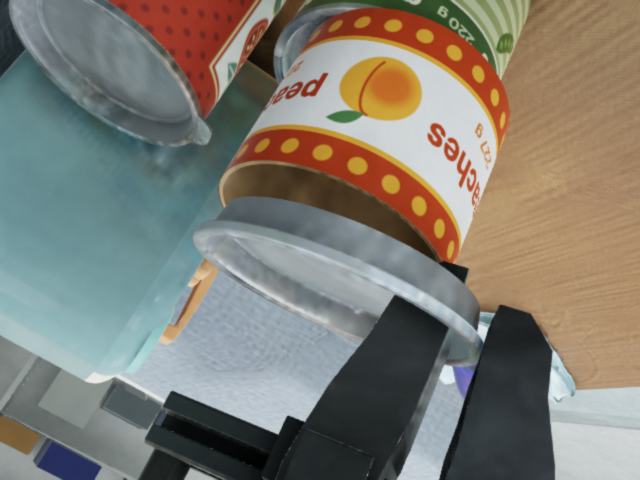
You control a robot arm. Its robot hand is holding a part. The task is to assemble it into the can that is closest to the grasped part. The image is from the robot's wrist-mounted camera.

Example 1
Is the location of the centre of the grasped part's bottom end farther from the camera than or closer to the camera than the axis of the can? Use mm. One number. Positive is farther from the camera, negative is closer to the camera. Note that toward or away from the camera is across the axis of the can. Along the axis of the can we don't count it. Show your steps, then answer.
Leading end at (348, 266), can at (328, 241)
Gap along the axis ≈ 14.1 mm
Pushed straight in, it lands at (372, 216)
Its miss has a component of 42.5 px closer to the camera
Scale that way ≈ 1.8 px/mm
Offset = 42.5 / 1.8 = 23.6 mm
=> -23.6

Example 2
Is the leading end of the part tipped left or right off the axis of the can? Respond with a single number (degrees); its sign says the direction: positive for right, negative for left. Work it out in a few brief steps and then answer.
Leading end at (348, 266)
10 mm back along its center line: (331, 307)
If it were straight, that would be at (329, 304)
The difference has a component of 2.4 px right
At about 4.62 px/mm, that's 2.4 / 4.62 = 0.5 mm
Its tail end leans asin(0.5 / 10) = 3° that way, so its leading end points left
=> -3

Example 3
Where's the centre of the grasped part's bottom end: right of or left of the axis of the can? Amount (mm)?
Right, 7.0 mm

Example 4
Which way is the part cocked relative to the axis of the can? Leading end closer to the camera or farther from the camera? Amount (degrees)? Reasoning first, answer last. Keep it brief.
If it were straight, the part would be seen about 66° from end-on
It's seen about 75° from end-on
Its tail end leans 75 - 66 = 9° farther from the camera, so its leading end points closer to the camera
=> Closer, 9 degrees
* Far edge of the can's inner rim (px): (311, 280)
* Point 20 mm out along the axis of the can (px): (295, 305)
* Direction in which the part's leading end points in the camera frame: [0.39, -0.88, 0.28]
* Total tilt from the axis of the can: 9 degrees
